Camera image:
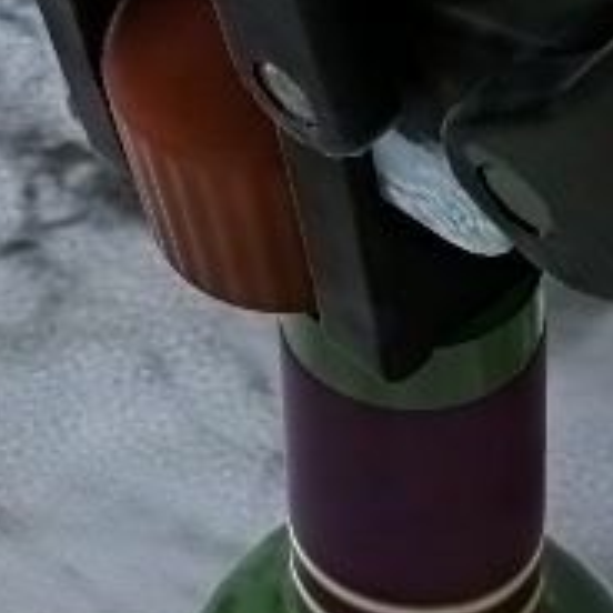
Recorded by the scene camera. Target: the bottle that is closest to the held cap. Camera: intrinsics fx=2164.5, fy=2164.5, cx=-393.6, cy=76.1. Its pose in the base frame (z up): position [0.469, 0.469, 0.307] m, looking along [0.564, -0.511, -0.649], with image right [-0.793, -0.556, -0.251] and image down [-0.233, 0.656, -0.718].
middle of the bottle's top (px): (408, 252)
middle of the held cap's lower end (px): (292, 192)
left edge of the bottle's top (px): (275, 253)
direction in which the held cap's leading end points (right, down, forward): [0.36, 0.59, 0.72]
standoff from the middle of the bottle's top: 3.2 mm
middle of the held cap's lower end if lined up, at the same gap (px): (407, 225)
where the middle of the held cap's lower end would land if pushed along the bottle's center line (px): (294, 217)
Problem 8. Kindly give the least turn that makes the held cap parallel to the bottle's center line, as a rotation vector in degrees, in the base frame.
[10, -1, 0]
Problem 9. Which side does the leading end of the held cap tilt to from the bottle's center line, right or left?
right
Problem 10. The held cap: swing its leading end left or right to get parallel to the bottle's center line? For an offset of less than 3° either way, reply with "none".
left
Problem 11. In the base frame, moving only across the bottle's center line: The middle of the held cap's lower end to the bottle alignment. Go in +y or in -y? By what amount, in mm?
+y, 0.3 mm
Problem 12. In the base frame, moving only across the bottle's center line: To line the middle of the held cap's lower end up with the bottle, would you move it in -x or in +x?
-x
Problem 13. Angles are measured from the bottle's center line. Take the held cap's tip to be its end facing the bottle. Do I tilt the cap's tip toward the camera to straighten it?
Yes.
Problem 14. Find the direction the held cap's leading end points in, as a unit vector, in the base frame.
[-0.02, -0.18, -0.98]
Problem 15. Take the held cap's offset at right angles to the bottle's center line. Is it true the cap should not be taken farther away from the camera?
Yes
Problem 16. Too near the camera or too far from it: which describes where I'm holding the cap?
Too far from it.
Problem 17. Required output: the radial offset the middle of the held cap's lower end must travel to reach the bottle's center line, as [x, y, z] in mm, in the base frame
[-9.7, 0.3, 0.0]
